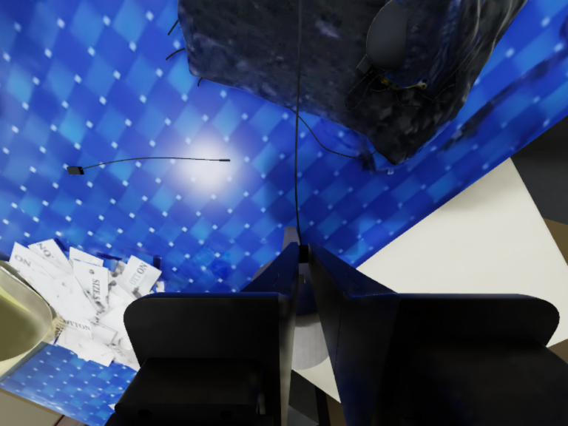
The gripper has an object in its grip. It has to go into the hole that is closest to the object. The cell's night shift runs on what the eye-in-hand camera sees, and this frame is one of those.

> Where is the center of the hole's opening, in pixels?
(294, 279)
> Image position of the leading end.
(302, 261)
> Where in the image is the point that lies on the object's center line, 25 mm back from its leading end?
(304, 225)
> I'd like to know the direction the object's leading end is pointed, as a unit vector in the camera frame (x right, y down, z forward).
[0.02, 0.88, 0.48]
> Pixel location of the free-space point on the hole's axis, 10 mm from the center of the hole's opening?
(293, 265)
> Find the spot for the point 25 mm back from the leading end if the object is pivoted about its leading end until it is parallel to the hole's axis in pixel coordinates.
(301, 222)
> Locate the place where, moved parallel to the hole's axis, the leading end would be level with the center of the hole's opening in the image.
(303, 276)
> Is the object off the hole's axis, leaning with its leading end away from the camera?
yes
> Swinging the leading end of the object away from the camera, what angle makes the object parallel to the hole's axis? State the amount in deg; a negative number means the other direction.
-8
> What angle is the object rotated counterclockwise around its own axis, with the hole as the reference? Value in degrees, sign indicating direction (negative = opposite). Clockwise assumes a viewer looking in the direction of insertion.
2
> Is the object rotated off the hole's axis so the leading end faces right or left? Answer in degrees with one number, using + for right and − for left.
-3
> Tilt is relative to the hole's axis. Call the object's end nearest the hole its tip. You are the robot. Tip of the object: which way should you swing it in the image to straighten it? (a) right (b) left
a
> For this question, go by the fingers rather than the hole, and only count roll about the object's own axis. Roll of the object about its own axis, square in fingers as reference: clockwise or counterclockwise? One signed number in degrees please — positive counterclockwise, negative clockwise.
3
